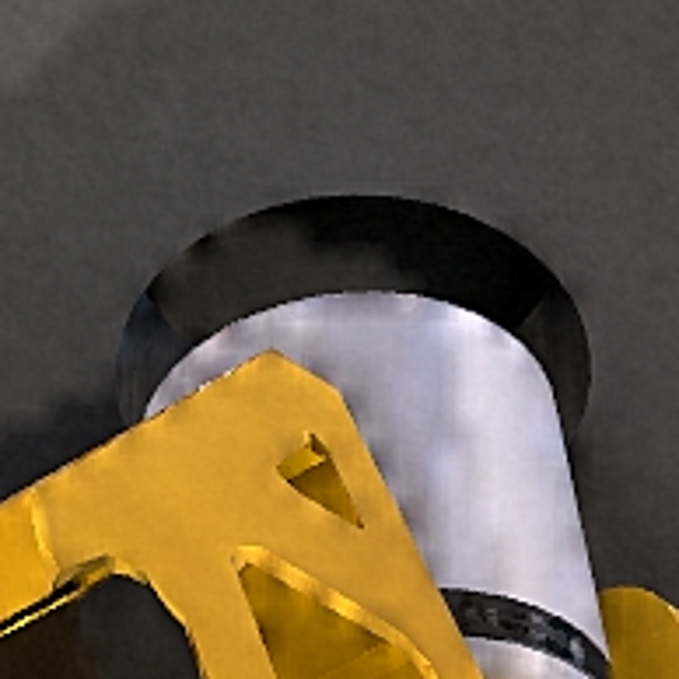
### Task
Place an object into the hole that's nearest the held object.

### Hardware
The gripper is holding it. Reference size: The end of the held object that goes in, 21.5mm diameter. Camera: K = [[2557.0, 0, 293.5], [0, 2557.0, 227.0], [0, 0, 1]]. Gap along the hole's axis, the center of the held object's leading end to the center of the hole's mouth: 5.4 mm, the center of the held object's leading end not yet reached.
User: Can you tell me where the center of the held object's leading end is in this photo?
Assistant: (346, 428)

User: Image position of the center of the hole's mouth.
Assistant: (353, 382)

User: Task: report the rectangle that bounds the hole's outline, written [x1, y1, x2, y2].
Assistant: [115, 195, 590, 549]

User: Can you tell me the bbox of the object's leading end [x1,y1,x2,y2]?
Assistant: [138, 285, 553, 555]

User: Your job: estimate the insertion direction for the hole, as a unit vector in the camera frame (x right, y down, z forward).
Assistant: [-0.01, -0.62, 0.78]

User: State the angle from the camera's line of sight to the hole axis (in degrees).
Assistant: 42 deg

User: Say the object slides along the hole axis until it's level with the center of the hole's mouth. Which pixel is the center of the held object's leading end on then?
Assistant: (343, 359)

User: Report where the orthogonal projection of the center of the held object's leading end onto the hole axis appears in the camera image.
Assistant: (355, 451)

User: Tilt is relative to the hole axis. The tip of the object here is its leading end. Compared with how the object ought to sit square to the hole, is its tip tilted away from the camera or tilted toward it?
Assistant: Toward it

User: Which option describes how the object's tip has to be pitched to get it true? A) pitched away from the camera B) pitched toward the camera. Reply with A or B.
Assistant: A

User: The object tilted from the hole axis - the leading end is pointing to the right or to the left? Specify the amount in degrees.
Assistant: Left, 4 deg

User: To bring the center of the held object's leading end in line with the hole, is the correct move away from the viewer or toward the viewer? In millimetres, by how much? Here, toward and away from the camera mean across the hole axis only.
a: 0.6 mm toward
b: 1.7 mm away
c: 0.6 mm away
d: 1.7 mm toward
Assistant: b

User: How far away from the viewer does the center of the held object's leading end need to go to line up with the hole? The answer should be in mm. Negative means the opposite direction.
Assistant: 1.7
